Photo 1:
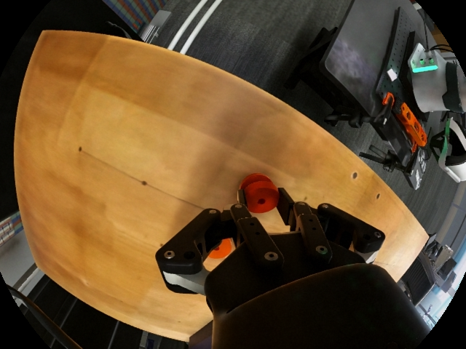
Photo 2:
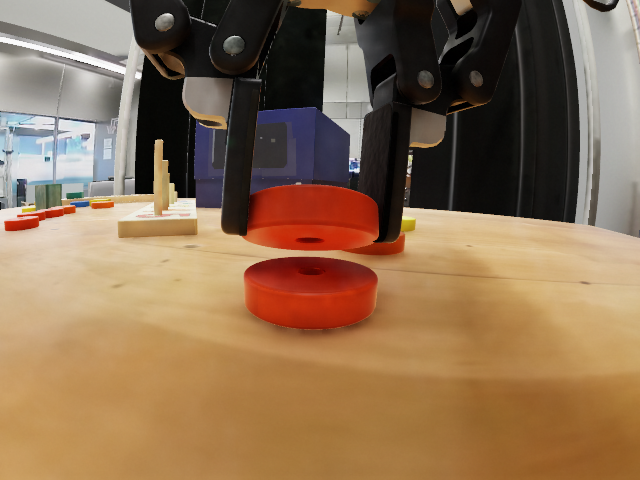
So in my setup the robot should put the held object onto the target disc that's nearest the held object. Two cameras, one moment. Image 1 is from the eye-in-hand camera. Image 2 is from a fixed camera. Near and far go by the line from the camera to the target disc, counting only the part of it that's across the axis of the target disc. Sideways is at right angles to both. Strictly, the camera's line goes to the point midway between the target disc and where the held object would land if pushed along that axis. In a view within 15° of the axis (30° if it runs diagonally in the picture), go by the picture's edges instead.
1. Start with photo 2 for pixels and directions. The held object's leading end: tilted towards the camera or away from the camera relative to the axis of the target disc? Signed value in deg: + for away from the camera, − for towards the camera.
-21

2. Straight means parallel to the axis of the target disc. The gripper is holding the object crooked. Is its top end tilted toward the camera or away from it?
away
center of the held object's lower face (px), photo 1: [260, 194]
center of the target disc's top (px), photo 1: [257, 192]
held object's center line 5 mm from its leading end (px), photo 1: [260, 198]
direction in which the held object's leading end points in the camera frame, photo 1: [-0.02, -0.62, 0.79]
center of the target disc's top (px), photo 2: [310, 271]
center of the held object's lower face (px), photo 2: [309, 240]
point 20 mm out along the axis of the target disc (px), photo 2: [313, 198]
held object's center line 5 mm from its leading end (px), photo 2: [309, 222]
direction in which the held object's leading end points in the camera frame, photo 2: [-0.01, 0.98, -0.19]
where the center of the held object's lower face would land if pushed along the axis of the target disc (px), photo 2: [308, 271]
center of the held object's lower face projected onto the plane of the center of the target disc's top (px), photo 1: [258, 191]
